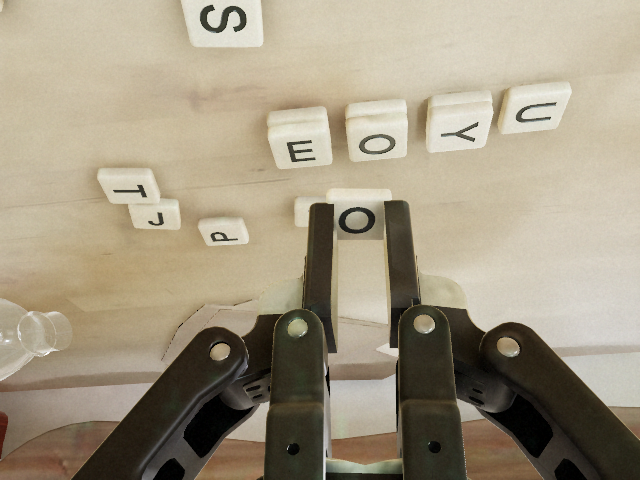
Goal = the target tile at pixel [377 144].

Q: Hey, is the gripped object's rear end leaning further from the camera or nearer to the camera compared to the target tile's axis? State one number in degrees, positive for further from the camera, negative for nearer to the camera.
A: -13.6
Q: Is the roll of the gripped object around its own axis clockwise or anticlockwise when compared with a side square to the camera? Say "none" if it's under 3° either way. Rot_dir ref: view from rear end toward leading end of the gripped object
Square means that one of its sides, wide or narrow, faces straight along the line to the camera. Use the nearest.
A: Clockwise
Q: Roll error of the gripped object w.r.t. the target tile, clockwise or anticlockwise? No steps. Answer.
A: Clockwise
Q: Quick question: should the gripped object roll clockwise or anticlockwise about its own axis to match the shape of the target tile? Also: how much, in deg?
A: 8.3° anticlockwise
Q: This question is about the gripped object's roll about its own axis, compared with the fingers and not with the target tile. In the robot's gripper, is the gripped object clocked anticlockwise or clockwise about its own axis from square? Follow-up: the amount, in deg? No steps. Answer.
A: 5.6° clockwise
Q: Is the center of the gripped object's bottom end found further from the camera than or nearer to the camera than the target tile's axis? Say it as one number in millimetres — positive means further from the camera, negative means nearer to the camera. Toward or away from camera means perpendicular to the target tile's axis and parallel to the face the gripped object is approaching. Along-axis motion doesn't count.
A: 0
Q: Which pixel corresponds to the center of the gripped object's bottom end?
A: [356, 210]
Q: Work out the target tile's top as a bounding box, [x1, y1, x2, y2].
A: [345, 122, 408, 163]
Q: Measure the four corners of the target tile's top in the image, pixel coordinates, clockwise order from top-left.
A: [345, 128], [408, 122], [407, 158], [350, 163]
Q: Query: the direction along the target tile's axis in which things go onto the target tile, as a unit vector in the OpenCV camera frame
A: [-0.04, -0.89, 0.45]
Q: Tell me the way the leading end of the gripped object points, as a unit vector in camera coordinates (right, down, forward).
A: [-0.01, -0.76, 0.64]
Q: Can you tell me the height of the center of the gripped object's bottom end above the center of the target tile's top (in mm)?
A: 23
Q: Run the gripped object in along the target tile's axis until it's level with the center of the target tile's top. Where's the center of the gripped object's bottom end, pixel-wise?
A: [352, 147]
